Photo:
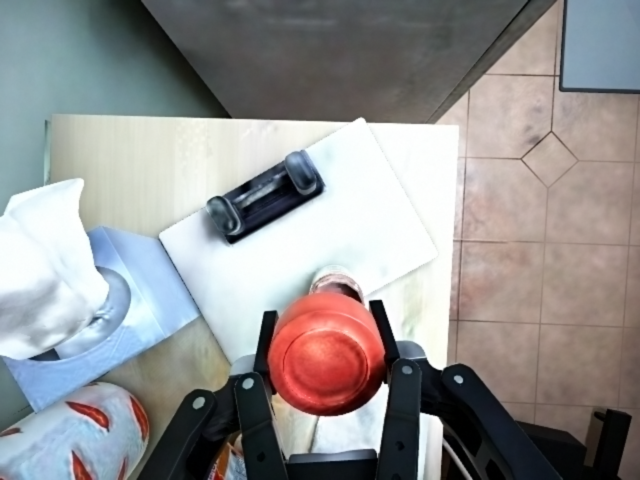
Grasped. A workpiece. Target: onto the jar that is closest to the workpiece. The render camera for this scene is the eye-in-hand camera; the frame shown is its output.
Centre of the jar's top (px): [336, 308]
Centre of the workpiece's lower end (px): [326, 342]
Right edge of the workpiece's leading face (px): [380, 342]
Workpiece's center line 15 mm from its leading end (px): [326, 360]
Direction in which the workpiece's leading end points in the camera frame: [0.02, -0.19, 0.98]

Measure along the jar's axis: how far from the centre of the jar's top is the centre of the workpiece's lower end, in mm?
Hard to tell from this far: about 91 to 117 mm. A closer look would help.
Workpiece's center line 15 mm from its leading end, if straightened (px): [326, 355]
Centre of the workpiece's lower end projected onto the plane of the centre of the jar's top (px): [326, 298]

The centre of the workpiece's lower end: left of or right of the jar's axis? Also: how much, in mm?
9 mm left

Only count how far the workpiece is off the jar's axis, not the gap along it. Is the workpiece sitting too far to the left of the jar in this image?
Yes

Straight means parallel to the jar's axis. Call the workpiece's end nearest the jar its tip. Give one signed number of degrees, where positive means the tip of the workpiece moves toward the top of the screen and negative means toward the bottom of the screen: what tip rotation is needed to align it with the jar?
-10

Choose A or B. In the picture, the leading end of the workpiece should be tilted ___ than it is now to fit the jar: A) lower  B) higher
A

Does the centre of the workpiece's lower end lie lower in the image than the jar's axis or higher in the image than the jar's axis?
Higher
